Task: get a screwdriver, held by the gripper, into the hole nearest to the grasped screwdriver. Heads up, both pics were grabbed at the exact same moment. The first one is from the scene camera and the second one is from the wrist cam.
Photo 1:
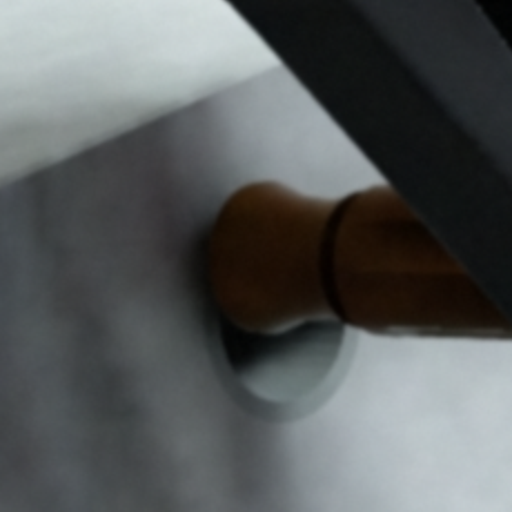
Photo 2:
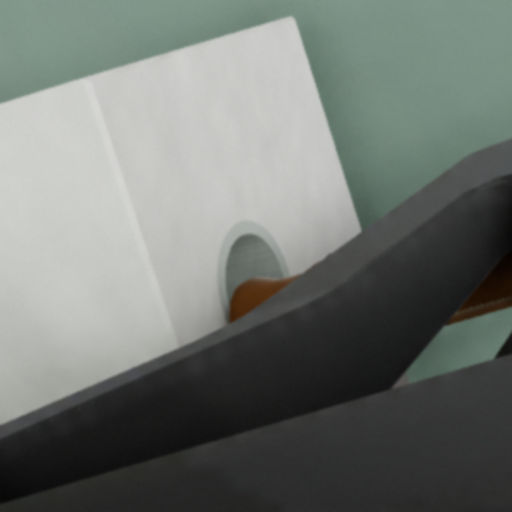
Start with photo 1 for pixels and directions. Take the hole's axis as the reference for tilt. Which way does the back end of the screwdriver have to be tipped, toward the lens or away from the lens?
Toward the lens

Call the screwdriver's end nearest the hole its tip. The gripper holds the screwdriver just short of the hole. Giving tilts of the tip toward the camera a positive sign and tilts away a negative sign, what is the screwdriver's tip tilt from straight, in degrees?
+5°

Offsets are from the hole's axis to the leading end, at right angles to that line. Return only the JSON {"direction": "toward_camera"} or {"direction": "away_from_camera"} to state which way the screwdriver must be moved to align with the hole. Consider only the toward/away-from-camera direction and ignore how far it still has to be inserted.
{"direction": "away_from_camera"}

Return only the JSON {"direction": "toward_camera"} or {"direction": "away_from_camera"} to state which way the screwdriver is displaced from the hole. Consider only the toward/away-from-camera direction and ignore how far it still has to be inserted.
{"direction": "toward_camera"}

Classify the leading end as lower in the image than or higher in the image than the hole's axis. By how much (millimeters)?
Higher, 3 mm

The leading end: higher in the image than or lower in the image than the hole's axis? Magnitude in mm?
Higher, 3 mm

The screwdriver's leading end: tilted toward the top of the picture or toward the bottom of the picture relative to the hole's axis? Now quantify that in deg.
0 degrees
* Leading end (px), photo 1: (253,256)
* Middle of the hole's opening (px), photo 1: (283,312)
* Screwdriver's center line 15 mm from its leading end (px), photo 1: (439,261)
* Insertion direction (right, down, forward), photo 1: [-0.74, 0.00, 0.68]
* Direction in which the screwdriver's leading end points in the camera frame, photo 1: [-0.80, 0.00, 0.60]
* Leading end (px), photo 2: (255,328)
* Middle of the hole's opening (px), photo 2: (257,288)
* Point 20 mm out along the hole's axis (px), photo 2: (433,251)
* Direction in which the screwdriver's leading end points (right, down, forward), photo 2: [-0.87, 0.33, 0.37]
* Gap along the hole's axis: 1 mm
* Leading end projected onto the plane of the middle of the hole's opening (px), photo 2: (243,331)
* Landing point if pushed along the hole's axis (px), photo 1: (237,256)
